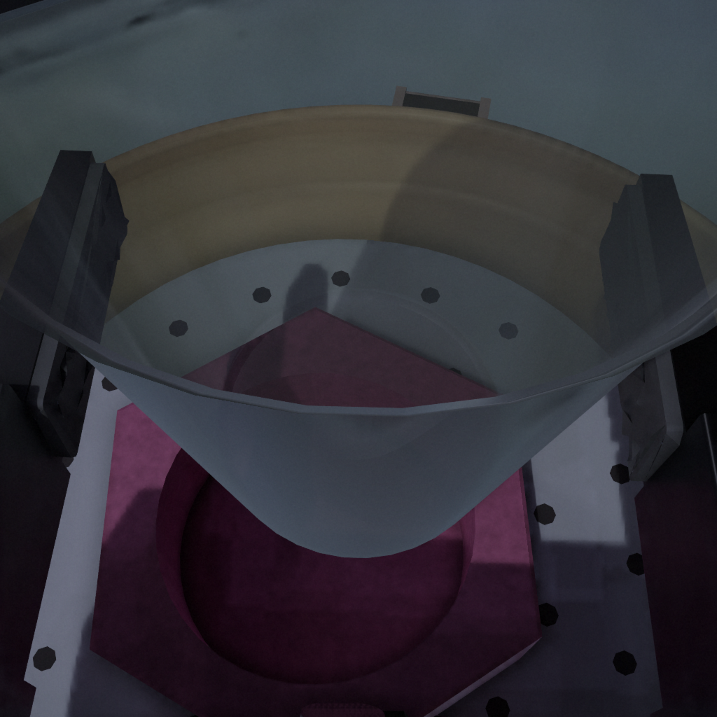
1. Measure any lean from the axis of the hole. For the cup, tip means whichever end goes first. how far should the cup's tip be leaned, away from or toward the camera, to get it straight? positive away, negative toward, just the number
-4°
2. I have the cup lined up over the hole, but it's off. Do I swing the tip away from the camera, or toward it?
Toward the camera.
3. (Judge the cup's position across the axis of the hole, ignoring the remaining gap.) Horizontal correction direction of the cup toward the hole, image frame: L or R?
L
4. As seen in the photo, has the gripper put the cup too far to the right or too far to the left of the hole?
It has put it too far to the right.
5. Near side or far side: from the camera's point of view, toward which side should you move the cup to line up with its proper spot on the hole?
Near side
